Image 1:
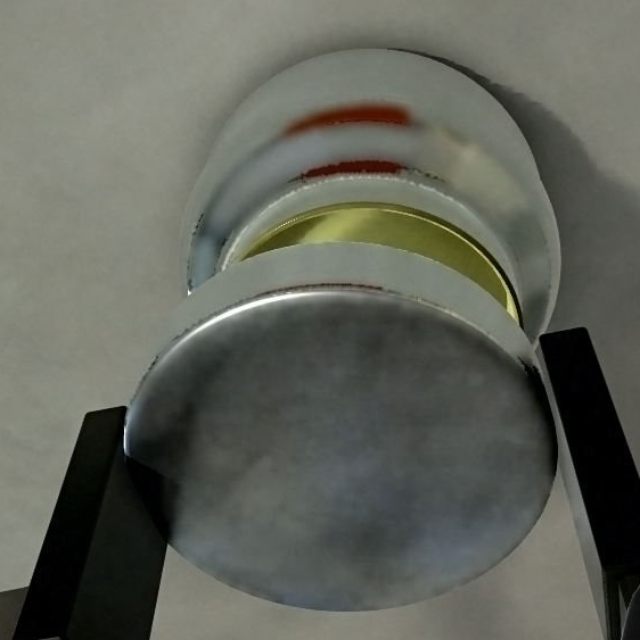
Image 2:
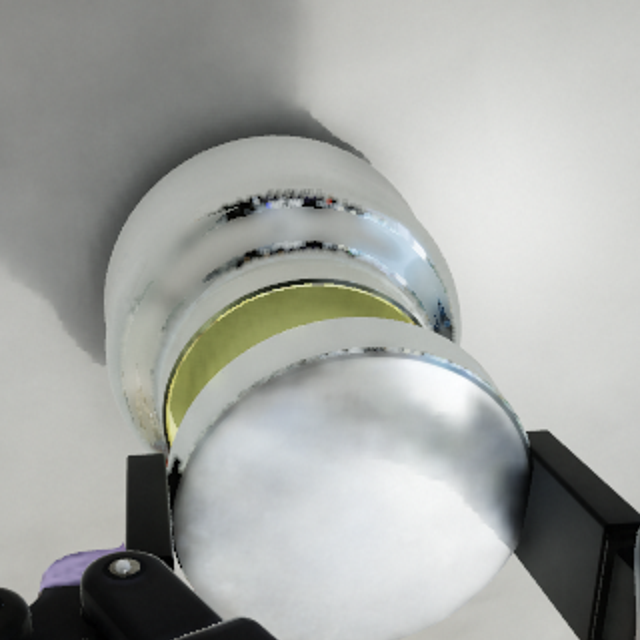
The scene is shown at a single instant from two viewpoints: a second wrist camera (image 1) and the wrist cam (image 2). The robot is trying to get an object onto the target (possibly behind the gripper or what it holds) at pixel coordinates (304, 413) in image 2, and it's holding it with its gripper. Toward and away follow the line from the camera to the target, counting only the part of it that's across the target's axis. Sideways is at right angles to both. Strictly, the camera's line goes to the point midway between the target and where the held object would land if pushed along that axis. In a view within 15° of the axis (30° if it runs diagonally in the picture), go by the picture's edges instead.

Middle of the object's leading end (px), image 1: (343, 417)
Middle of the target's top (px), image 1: (366, 348)
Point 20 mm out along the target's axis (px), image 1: (363, 417)
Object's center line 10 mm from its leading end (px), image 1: (340, 461)
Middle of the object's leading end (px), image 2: (339, 476)
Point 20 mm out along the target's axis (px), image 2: (322, 468)
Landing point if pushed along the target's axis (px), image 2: (318, 418)
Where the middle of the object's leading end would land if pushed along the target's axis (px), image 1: (348, 345)
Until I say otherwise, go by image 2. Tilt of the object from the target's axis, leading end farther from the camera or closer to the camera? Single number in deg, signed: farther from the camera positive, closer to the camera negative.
1.1
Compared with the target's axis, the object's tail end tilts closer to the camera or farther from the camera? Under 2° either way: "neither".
neither
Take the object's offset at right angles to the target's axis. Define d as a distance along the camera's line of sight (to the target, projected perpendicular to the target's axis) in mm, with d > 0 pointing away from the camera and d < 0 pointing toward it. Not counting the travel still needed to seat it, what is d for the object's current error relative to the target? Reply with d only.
2
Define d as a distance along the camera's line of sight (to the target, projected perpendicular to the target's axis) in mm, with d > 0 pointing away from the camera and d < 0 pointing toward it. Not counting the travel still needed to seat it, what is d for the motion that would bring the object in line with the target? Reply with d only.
-2
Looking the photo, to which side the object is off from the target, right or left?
Right
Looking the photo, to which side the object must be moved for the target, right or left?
Left
